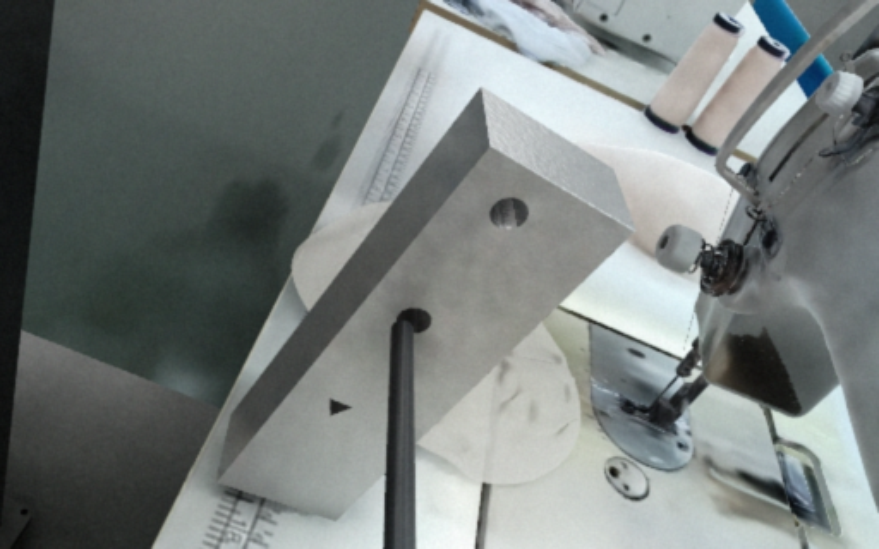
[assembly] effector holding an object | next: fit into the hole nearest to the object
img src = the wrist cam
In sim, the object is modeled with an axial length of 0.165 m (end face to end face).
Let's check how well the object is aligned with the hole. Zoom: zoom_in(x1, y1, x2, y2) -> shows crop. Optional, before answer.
zoom_in(330, 240, 510, 420)
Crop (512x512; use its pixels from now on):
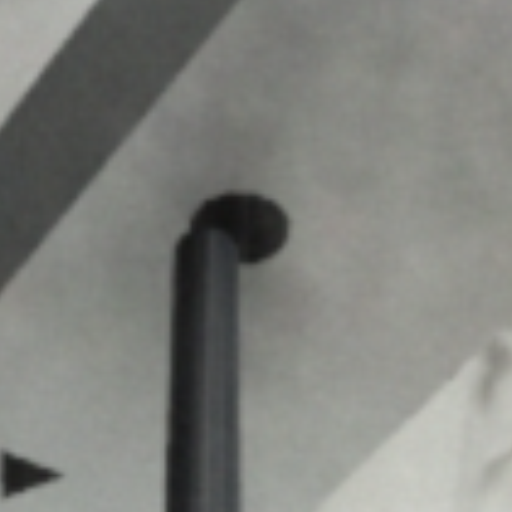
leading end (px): (205,254)
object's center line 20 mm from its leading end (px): (204,366)
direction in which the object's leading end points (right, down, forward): [-0.04, -0.49, 0.87]
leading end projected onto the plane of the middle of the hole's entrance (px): (205,232)
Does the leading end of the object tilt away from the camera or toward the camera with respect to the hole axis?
away
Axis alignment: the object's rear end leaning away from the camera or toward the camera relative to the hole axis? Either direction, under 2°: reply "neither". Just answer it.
toward
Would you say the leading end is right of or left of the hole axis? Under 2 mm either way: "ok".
left
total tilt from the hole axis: 11°
